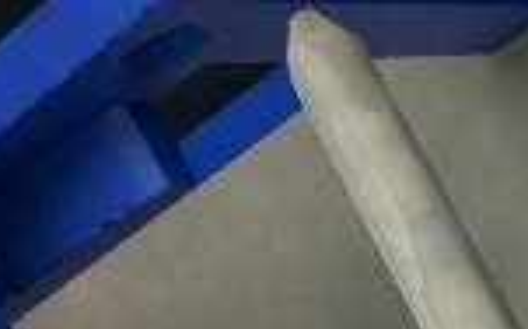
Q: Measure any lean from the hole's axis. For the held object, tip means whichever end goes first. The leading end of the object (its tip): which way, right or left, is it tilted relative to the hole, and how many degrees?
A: Right, 2°
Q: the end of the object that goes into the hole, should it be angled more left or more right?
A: left
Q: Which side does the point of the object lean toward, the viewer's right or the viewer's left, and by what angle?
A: The viewer's right, 2°
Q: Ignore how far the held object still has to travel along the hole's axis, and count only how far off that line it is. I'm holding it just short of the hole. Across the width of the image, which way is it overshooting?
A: To the right.
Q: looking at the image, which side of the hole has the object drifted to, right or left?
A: right
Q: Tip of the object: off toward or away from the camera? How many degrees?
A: Away, 27°
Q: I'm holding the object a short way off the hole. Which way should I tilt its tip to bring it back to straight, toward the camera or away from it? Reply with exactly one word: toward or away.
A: toward
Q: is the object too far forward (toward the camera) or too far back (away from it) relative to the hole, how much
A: too far forward, 13.6 mm
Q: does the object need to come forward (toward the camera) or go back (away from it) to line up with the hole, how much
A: back, 13.6 mm
